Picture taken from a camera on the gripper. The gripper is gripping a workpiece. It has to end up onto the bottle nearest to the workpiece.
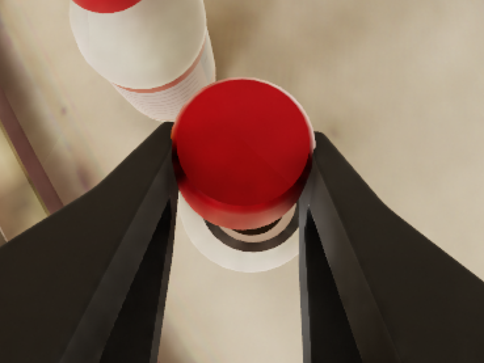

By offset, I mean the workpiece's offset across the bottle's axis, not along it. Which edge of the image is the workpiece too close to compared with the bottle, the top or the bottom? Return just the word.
top
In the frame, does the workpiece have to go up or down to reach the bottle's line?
It has to go down in the frame.
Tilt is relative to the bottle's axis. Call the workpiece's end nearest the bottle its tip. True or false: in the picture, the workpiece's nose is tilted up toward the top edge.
False
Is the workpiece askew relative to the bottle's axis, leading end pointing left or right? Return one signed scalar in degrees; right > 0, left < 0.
-1
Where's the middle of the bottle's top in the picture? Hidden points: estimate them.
x=252, y=198
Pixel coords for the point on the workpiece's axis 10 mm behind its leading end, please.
x=242, y=148
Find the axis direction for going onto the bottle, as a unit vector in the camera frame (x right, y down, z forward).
[-0.05, 0.20, 0.98]
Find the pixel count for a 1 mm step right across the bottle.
5.1
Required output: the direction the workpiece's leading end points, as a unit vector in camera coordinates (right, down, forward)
[-0.08, 0.40, 0.91]
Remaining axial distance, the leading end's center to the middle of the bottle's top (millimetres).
Can't tell exactly from nearly end-on: probably 3 to 16 mm. A look from the side would settle it.
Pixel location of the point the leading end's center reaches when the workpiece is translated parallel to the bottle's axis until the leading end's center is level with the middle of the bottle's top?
x=241, y=166
